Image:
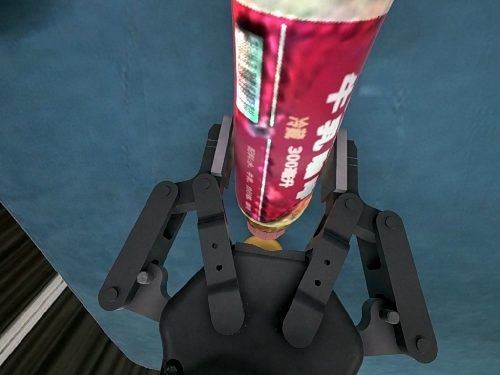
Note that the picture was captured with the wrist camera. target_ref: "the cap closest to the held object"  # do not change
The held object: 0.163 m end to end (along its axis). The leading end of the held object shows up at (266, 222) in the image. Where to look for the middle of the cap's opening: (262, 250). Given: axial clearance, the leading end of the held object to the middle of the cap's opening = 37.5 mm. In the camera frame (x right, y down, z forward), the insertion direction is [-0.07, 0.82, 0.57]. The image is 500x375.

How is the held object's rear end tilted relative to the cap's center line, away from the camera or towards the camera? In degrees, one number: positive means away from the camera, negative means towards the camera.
-15
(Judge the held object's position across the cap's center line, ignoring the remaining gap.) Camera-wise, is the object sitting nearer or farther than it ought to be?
nearer
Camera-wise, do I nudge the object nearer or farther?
farther
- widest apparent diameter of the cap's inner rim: 37 px
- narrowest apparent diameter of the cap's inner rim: 29 px
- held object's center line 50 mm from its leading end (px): (273, 182)
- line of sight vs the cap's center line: 41 deg
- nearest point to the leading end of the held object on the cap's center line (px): (266, 219)
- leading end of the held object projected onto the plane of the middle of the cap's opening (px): (262, 253)
